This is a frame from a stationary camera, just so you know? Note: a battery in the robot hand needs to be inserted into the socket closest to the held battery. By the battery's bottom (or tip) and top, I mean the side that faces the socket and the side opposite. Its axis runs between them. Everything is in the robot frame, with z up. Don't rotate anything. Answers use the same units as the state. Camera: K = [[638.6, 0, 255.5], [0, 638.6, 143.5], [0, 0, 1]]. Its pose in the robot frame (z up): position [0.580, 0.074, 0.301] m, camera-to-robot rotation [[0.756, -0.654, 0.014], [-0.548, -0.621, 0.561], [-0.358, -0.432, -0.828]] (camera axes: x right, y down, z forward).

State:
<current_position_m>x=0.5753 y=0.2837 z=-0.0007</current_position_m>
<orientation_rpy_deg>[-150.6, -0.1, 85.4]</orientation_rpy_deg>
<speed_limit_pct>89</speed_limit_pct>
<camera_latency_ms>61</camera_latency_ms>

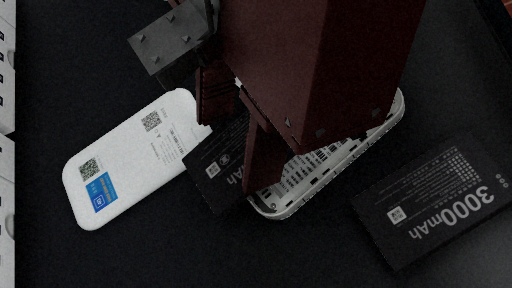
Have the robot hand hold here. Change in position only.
x=0.0000 y=0.0000 z=0.0000
